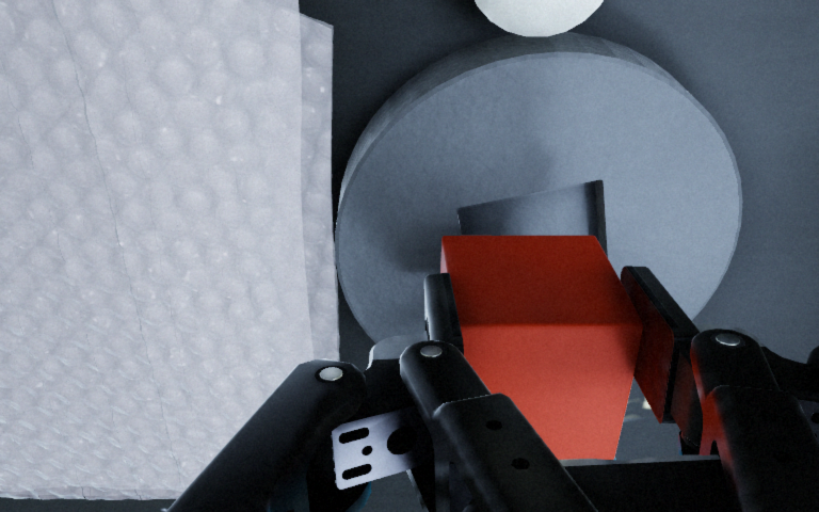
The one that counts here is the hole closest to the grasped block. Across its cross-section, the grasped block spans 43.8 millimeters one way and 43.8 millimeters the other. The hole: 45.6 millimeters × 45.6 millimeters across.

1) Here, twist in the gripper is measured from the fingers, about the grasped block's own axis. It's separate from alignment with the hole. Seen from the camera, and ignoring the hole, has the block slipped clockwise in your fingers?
Yes
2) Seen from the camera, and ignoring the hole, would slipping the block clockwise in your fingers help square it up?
No
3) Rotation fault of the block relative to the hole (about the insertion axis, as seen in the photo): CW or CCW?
CW
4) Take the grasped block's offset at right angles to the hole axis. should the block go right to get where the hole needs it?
yes
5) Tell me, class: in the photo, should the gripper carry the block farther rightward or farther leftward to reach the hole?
It should carry it farther rightward.
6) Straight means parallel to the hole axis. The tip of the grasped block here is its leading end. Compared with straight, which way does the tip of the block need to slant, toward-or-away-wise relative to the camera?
Toward the camera
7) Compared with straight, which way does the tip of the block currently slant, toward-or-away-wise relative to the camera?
Away from the camera
